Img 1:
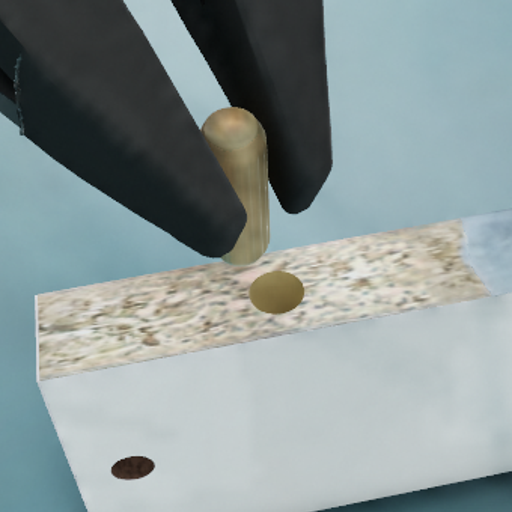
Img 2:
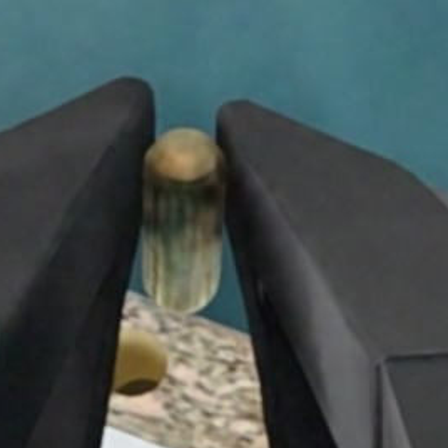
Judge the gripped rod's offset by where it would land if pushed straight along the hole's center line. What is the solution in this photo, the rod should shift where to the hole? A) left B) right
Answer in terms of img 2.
A
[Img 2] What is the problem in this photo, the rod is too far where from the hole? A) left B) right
B
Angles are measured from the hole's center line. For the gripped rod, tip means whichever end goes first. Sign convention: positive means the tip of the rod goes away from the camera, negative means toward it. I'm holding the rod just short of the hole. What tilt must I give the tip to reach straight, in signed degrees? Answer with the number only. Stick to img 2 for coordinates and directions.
8
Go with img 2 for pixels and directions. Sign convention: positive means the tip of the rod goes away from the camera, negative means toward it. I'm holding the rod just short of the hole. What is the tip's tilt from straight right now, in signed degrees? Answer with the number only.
-8
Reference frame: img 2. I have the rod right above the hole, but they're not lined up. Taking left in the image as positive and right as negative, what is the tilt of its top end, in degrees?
-6°
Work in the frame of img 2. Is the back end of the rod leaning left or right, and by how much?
Right, 6°
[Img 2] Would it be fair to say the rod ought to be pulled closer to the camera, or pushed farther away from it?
pulled
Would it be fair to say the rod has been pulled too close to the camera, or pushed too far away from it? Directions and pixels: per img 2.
pushed
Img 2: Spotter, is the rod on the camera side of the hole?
No
